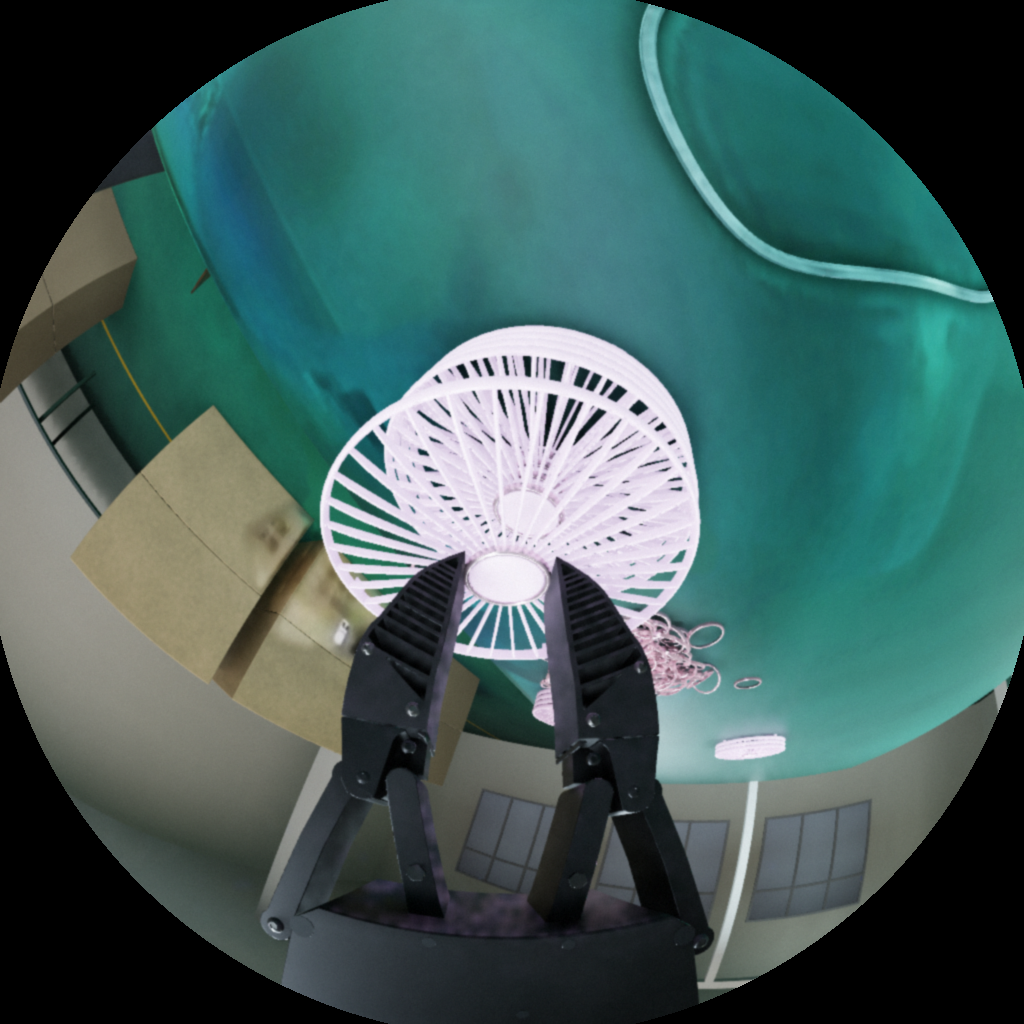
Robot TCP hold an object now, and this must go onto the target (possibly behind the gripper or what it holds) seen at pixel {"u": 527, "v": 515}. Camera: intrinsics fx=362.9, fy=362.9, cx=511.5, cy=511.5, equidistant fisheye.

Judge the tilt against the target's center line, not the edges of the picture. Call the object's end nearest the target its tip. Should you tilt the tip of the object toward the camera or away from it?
toward

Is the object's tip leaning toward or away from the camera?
It's leaning away from the camera.

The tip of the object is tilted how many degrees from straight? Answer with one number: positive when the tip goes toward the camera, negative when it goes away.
-8°

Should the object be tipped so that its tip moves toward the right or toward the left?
Its tip should move toward the right.

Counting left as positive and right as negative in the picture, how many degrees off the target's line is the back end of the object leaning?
-12°

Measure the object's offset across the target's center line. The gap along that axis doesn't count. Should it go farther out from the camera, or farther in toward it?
Farther out from the camera, 1.7 mm.

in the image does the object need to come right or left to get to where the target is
right

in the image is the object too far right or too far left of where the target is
too far left
